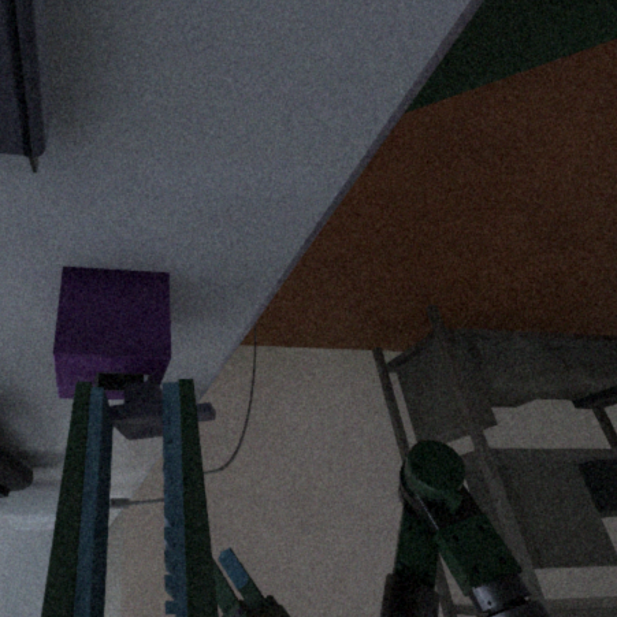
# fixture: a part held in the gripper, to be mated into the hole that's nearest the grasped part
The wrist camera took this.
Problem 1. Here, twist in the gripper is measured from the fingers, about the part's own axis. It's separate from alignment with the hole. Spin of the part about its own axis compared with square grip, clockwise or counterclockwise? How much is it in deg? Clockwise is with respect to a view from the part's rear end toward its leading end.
15.0 degrees counterclockwise

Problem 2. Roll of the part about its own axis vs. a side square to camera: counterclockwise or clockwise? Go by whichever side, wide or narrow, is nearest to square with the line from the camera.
counterclockwise

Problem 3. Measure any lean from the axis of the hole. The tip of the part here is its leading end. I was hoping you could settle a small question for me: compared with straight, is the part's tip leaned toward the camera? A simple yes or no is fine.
No

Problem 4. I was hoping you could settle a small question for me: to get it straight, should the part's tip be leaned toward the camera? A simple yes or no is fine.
Yes

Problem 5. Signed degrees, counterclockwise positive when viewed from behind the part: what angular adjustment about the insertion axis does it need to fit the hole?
-24.2

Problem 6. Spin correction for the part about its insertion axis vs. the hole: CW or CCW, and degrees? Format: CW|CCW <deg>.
CW 24.2

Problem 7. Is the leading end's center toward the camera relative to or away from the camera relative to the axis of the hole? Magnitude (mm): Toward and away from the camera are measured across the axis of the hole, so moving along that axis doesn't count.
0 mm
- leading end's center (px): [144, 388]
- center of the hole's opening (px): [122, 382]
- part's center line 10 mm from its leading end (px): [144, 423]
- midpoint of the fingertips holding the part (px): [137, 401]
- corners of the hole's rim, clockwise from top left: [98, 373], [148, 374], [143, 390], [97, 389]
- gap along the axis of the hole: 2 mm
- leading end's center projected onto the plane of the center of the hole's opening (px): [144, 382]
